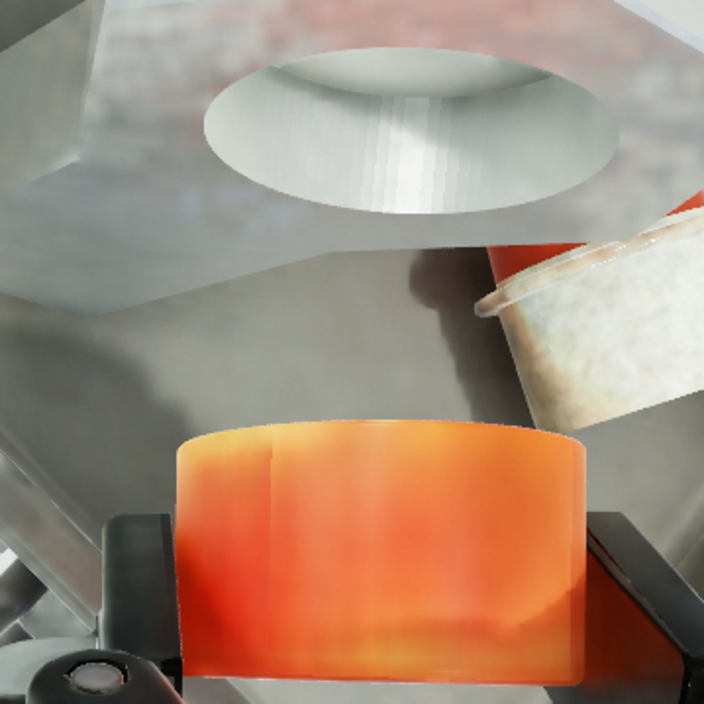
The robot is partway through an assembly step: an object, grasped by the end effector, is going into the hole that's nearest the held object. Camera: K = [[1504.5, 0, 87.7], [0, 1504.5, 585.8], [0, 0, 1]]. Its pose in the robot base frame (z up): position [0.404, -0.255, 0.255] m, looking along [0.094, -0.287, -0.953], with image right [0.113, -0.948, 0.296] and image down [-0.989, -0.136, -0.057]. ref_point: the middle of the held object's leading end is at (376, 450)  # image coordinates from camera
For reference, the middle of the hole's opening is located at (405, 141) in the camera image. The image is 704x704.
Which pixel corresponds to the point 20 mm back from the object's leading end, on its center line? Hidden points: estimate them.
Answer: (374, 637)
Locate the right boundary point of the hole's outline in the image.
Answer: (616, 149)
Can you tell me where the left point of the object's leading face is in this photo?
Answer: (178, 451)
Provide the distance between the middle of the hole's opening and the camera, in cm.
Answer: 17.3 cm
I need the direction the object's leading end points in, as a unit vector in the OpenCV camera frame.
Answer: [0.02, -1.00, 0.05]
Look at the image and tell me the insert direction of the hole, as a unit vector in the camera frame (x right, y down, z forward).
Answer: [0.11, -0.99, 0.09]
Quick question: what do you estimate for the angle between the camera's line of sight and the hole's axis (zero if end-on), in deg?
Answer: 67 deg
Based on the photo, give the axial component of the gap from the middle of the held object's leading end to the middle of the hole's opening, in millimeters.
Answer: 33.8 mm
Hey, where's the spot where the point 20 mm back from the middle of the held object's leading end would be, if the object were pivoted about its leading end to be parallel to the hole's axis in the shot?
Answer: (358, 635)
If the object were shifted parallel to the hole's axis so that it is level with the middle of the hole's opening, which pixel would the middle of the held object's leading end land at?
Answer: (406, 147)
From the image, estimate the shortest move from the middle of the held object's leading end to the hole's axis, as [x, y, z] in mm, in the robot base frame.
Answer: [0.0, 1.0, 1.6]
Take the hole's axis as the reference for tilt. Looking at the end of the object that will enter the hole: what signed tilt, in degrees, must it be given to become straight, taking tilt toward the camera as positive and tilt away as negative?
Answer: -3°
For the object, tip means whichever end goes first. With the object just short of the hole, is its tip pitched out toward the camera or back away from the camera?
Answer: Out toward the camera
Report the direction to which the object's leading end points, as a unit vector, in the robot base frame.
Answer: [0.99, 0.10, 0.02]
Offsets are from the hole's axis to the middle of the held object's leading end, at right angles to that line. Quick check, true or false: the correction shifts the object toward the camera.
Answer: True
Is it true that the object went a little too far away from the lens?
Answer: Yes
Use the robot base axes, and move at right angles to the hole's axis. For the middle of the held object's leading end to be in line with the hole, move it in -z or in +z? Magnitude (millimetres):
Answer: +z, 1.6 mm
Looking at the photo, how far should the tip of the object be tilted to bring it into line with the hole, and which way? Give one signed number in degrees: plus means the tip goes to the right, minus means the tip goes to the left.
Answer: 5°
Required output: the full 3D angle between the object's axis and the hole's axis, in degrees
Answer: 6 deg
